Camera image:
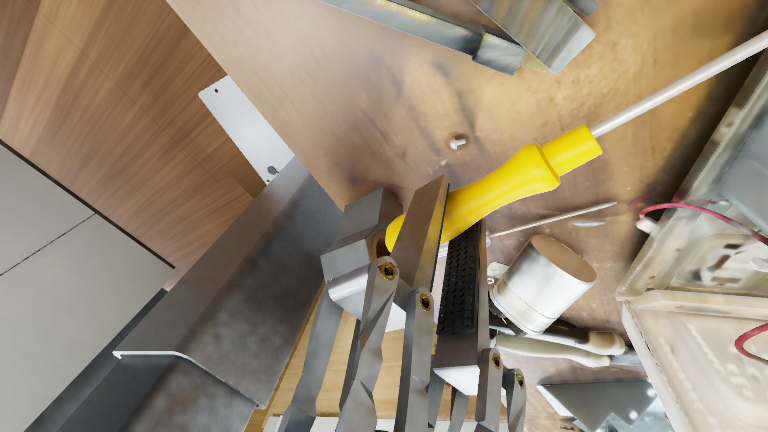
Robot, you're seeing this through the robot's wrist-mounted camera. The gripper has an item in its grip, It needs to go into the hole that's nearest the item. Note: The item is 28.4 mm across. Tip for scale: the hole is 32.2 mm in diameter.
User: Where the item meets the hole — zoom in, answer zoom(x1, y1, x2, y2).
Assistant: zoom(310, 130, 560, 380)
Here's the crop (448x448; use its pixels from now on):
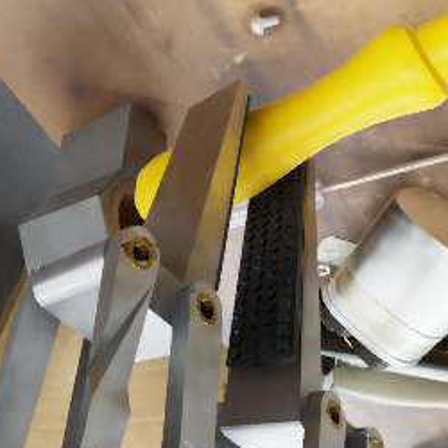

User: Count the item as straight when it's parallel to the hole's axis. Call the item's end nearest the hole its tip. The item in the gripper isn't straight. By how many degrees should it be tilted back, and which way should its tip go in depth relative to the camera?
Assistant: 6.7°, tip toward the camera

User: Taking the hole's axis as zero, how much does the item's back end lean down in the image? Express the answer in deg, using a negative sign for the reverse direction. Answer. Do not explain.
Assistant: -7.4

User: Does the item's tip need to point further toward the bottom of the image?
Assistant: No

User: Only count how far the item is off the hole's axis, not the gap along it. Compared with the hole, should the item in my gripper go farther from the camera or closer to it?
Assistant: It should go farther from the camera.

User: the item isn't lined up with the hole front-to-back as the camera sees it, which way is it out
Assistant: forward, toward the camera

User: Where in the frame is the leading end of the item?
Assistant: [148, 205]

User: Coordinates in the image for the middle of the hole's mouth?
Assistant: [143, 228]

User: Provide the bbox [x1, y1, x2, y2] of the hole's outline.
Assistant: [118, 190, 166, 269]

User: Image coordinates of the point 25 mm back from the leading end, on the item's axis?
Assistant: [198, 178]

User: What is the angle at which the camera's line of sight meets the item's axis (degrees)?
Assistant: 53.2°

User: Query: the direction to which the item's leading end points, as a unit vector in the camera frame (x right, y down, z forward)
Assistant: [-0.69, 0.44, 0.58]

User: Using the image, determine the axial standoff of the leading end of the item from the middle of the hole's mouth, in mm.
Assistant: 10.3 mm

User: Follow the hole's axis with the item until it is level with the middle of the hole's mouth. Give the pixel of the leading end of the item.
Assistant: [126, 213]

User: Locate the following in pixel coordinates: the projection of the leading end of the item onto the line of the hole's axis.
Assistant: [165, 222]
